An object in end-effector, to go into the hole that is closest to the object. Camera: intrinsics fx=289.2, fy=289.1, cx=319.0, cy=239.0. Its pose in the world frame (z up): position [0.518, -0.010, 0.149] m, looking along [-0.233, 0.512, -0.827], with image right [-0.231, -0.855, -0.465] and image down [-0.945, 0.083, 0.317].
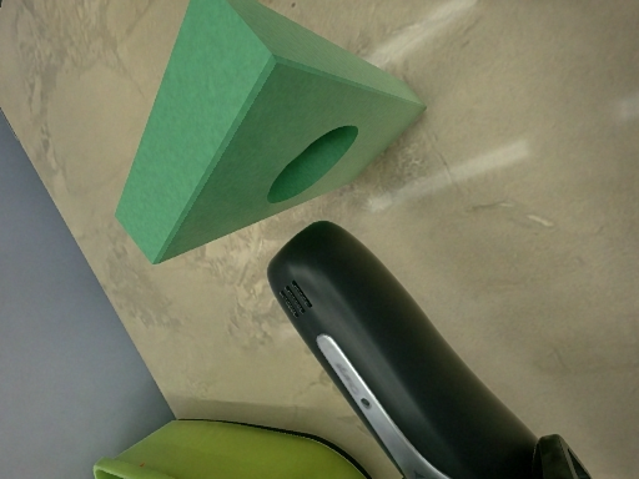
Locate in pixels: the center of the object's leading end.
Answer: (291, 239)

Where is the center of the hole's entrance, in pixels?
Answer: (313, 166)

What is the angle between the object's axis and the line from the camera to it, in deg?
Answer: 84

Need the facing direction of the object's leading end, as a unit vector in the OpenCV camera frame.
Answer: [-0.66, -0.75, 0.05]

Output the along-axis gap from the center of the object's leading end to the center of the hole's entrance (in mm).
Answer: 11.4

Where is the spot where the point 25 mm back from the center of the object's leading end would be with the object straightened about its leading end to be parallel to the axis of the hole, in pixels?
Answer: (342, 301)

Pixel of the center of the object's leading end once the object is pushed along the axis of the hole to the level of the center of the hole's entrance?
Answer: (269, 211)

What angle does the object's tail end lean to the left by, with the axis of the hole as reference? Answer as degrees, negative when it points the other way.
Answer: -2

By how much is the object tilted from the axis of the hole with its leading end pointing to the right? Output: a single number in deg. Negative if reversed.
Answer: -2

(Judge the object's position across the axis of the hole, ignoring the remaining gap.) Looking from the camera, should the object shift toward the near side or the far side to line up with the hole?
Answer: Near side

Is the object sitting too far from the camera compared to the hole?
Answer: Yes

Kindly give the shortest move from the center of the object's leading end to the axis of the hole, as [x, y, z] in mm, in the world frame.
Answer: [10.2, -17.1, -4.2]

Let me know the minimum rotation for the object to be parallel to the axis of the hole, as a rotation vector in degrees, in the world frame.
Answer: [-1, 1, -1]

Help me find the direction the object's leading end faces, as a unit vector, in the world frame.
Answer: [0.85, 0.52, 0.03]

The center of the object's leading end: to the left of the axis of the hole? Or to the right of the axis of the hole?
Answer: left

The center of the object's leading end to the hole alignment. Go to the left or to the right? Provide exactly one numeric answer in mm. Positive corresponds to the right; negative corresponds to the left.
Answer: 19.1
